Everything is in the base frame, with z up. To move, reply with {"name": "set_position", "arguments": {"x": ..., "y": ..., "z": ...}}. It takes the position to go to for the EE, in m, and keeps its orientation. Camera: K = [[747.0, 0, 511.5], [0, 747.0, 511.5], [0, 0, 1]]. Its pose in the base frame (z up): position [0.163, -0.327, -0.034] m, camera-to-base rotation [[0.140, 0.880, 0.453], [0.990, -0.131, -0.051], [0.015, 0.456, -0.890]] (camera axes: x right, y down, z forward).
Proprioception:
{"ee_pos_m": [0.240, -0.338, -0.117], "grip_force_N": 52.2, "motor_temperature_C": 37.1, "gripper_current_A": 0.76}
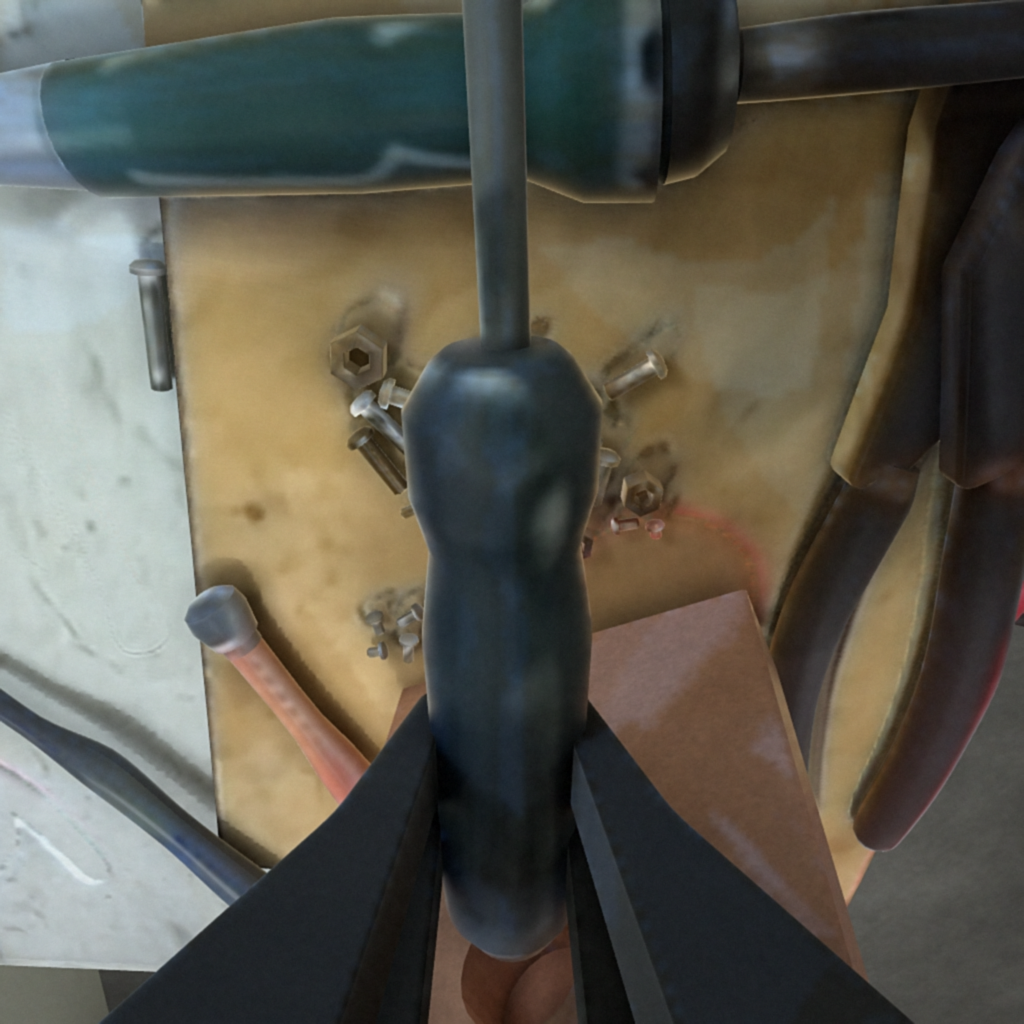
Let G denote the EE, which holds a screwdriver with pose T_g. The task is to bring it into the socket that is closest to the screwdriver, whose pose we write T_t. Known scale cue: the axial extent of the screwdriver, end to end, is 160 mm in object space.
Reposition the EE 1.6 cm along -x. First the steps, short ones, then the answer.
Now at [0.240, -0.338, -0.117]
Move by [-0.016, 0.000, 0.000]
x: 0.240 - 0.016 = 0.224
y: -0.338 + 0.000 = -0.338
z: -0.117 + 0.000 = -0.117
Final answer: {"name": "set_position", "arguments": {"x": 0.224, "y": -0.338, "z": -0.117}}
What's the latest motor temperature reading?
37.1 C
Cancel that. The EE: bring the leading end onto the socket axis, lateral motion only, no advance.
{"name": "set_position", "arguments": {"x": 0.241, "y": -0.341, "z": -0.117}}
